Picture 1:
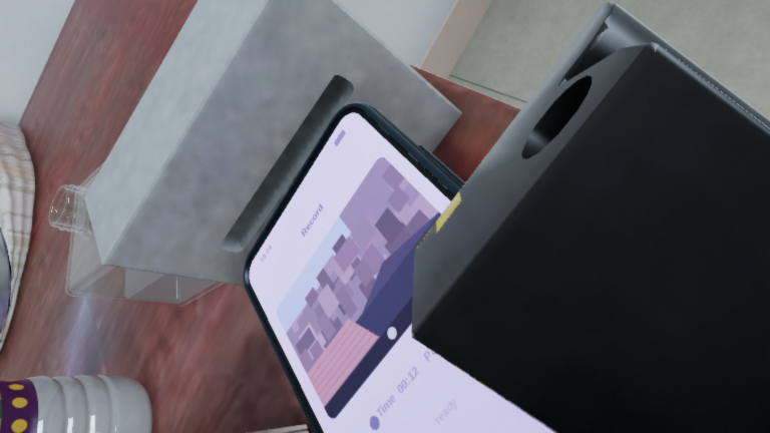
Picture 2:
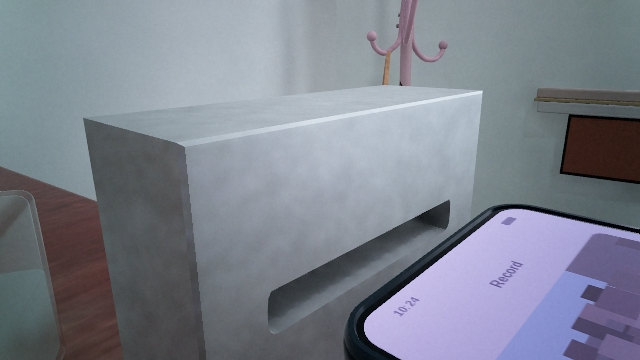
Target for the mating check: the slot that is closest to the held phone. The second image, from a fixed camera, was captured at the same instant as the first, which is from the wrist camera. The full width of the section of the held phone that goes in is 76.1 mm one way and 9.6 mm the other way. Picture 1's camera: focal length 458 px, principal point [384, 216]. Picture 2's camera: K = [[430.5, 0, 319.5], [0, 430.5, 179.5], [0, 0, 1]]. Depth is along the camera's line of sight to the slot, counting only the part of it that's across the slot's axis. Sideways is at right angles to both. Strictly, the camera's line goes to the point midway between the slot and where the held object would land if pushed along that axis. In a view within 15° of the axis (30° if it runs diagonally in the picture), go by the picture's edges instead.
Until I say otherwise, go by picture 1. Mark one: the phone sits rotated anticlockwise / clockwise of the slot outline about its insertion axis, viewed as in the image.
anticlockwise
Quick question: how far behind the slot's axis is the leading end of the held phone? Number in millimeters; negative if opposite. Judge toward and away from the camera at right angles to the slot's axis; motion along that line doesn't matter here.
-2
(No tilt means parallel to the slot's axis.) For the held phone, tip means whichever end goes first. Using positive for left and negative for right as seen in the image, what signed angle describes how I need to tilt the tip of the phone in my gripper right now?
2°
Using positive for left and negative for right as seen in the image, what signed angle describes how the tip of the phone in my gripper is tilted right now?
-2°
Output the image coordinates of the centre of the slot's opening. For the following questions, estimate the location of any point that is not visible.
[285, 169]
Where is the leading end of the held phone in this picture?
[298, 189]
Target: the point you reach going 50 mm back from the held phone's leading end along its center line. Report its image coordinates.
[372, 293]
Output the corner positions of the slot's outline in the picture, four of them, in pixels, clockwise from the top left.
[336, 72], [356, 86], [241, 253], [217, 248]
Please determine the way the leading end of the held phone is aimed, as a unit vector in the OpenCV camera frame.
[-0.52, -0.60, 0.61]
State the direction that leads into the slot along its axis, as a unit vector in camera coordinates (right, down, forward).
[-0.54, -0.58, 0.60]
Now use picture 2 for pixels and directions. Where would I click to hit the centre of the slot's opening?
[380, 253]
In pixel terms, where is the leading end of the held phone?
[429, 263]
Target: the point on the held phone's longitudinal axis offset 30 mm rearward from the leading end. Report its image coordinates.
[565, 311]
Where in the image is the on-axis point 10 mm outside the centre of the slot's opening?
[413, 265]
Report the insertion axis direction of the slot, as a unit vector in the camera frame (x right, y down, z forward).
[-0.73, -0.19, 0.66]
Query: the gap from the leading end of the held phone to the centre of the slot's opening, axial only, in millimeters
14 mm
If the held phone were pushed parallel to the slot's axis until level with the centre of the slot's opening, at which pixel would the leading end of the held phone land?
[380, 245]
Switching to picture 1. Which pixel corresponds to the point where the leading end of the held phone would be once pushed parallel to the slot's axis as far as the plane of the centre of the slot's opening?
[281, 167]
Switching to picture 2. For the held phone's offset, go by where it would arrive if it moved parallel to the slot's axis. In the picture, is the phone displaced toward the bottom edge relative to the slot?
No
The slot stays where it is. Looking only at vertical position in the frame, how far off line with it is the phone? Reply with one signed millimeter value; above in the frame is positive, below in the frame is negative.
+2 mm
